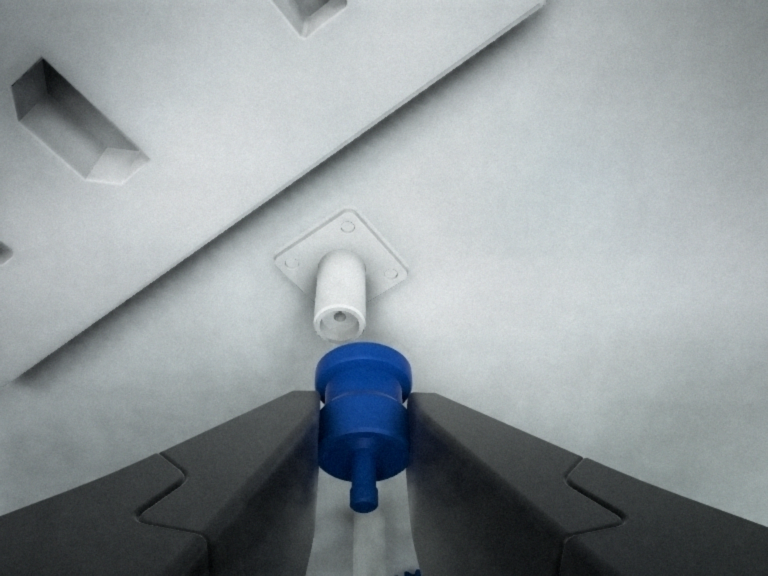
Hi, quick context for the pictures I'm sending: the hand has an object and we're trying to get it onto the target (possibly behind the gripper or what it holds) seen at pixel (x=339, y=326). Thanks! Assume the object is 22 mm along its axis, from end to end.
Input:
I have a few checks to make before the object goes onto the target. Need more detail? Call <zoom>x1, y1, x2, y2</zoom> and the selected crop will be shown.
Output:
<zoom>200, 280, 490, 570</zoom>
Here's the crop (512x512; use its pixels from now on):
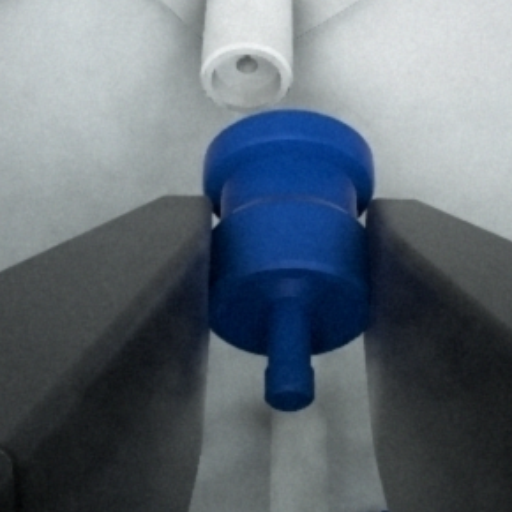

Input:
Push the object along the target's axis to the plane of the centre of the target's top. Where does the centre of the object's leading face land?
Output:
x=288, y=101

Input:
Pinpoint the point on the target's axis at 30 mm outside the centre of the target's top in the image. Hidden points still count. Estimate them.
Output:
x=235, y=365

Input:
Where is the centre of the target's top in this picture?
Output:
x=246, y=81

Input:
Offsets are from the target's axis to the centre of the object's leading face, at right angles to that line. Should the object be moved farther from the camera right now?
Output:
No

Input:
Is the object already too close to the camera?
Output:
No

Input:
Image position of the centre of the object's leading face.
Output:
x=288, y=162

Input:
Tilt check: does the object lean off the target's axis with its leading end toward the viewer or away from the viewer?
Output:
toward

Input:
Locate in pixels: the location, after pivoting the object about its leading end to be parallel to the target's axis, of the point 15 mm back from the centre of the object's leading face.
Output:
x=289, y=303

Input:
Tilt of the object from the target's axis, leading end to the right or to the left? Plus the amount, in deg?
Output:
0°

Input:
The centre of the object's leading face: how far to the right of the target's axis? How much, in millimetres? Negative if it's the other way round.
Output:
3.8

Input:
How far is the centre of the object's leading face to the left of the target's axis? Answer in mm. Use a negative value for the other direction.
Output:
-3.8
